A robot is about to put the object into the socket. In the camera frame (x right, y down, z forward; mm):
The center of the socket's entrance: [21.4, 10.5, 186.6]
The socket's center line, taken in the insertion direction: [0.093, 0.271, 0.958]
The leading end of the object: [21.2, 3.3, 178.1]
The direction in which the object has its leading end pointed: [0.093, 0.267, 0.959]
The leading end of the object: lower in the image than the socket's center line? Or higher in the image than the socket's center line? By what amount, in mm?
4.6 mm higher
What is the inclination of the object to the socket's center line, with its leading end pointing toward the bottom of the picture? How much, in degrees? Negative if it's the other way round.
0
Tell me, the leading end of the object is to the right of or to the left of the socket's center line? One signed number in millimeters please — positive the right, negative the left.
0.7
